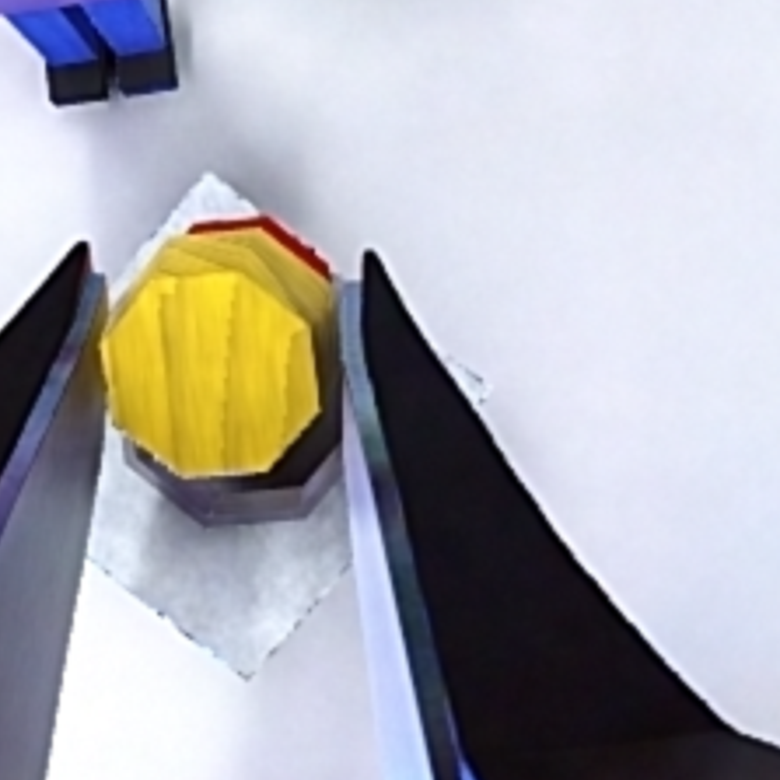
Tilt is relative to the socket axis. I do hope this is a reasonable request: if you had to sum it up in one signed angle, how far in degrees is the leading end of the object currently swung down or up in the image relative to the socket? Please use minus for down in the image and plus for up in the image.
+12°
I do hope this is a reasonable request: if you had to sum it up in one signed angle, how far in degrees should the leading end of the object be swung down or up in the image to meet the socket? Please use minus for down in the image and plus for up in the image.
-12°
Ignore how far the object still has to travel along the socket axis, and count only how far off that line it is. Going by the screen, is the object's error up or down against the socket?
The error is up on the screen.
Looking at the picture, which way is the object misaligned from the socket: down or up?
Up
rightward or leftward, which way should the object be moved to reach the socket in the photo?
leftward
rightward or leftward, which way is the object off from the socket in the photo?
rightward
